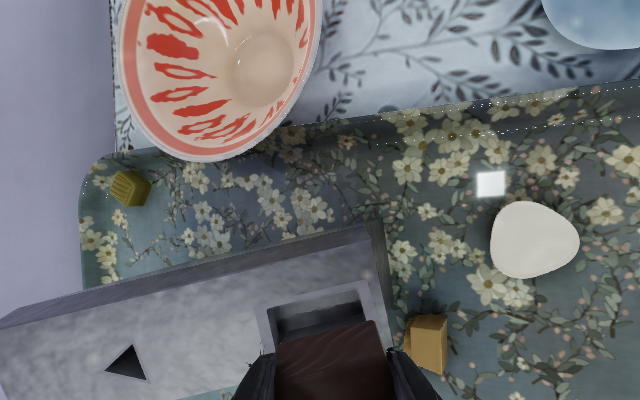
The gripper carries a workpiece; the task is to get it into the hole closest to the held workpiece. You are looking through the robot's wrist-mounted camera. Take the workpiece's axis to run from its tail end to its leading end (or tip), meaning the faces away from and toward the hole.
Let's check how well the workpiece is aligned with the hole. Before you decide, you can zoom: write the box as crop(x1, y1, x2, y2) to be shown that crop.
crop(190, 180, 410, 400)
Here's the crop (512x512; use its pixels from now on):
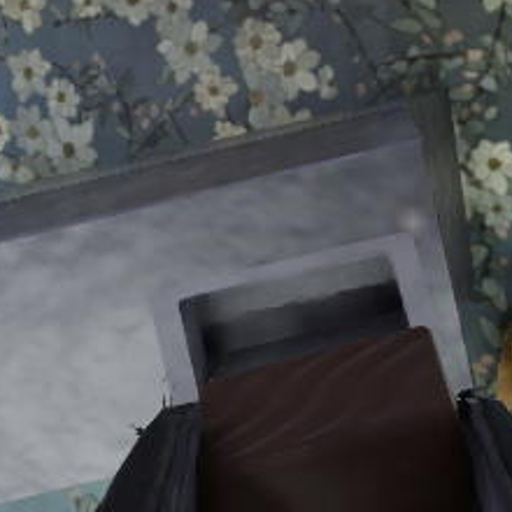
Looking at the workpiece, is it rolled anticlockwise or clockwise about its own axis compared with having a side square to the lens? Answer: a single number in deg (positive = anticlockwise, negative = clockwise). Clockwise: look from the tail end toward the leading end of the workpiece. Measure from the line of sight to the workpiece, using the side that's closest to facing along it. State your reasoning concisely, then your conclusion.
Across its leading end, its midline runs from [213, 424] to [445, 365]
Square to the camera, that would run from [208, 397] to [449, 392]
So it's rolled about 14° anticlockwise
Answer: 14
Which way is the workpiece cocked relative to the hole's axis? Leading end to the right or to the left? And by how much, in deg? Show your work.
Leading end at [328, 395]
20 mm back along its center line: [331, 497]
If it were straight, that would be at [342, 506]
The difference has a component of 10.0 px to the left
At about 8.8 px/mm, that's 10.0 / 8.8 = 1.1 mm
Its tail end leans asin(1.1 / 20) = 3° that way, so its leading end points to the right
Answer: 3 deg right
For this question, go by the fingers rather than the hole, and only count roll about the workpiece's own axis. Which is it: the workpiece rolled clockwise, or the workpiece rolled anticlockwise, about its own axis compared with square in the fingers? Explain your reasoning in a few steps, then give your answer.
Across its leading end, its midline runs from [213, 424] to [445, 365]
Square in the fingers, that would run from [208, 396] to [449, 393]
So it's rolled about 14° anticlockwise
Answer: anticlockwise
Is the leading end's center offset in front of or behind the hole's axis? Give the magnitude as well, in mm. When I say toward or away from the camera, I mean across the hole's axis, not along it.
3.0 mm in front
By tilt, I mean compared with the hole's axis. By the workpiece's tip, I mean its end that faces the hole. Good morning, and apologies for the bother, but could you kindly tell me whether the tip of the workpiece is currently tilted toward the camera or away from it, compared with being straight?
Away
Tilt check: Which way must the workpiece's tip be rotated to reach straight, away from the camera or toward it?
The tip must be rotated 3° toward the camera.
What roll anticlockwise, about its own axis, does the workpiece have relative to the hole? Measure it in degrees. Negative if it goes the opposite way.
3
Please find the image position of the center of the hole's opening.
[295, 325]
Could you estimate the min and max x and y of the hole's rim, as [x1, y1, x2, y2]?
[171, 247, 417, 401]
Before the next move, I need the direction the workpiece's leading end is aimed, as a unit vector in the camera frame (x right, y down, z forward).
[0.02, -0.14, 0.99]
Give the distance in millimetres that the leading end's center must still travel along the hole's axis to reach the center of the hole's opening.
23.4 mm
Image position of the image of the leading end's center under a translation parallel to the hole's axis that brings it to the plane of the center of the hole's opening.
[317, 307]
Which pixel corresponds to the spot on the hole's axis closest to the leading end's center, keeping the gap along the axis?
[301, 417]
